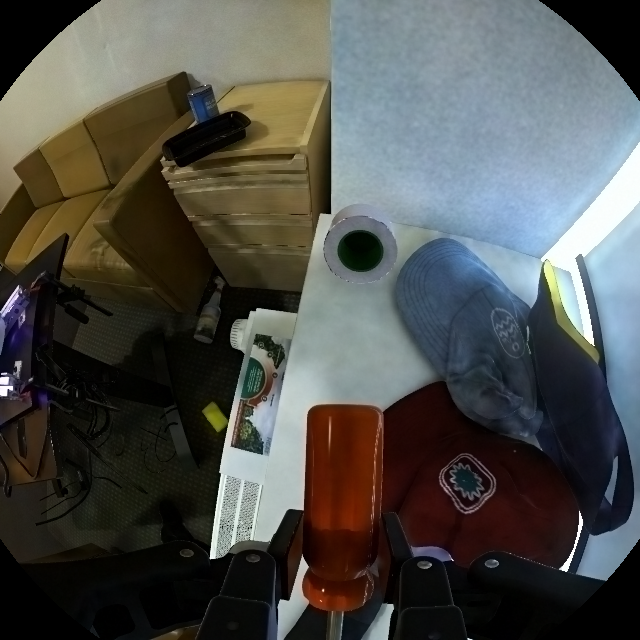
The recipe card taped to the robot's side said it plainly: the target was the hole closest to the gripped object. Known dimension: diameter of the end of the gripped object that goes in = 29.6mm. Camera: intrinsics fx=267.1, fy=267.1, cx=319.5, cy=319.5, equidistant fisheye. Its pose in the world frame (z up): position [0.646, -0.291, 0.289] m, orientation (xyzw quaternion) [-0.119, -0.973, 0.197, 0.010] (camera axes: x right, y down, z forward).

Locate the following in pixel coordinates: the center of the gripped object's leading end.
(345, 405)

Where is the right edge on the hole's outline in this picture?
(381, 253)

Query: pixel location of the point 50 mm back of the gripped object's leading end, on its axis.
(341, 525)

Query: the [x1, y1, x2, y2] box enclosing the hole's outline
[339, 232, 381, 269]

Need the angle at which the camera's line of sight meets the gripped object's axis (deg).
87°

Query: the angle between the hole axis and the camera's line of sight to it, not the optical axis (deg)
23°

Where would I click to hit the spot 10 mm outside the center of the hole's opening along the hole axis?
(360, 256)

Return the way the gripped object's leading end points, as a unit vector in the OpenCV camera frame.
[0.03, -0.93, 0.36]

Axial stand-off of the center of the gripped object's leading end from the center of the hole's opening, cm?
15.17 cm

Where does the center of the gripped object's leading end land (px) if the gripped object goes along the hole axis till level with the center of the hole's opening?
(358, 250)

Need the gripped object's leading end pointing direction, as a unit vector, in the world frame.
[-0.27, -0.96, 0.03]

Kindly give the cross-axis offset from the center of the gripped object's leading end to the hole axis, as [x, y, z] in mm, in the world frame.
[-1.7, 1.1, -0.6]

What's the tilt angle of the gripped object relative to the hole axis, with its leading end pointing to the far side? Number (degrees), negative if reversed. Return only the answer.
-31

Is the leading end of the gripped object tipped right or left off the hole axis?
left

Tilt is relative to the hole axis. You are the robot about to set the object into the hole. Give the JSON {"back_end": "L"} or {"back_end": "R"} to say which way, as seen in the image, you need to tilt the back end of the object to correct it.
{"back_end": "L"}

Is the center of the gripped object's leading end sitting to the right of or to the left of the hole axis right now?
left

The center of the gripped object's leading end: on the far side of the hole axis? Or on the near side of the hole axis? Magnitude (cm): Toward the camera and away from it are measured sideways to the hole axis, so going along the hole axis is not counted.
near side, 0.08 cm

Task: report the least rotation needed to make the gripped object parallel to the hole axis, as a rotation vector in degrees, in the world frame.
[30, -8, -6]

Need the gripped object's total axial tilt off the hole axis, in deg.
32°
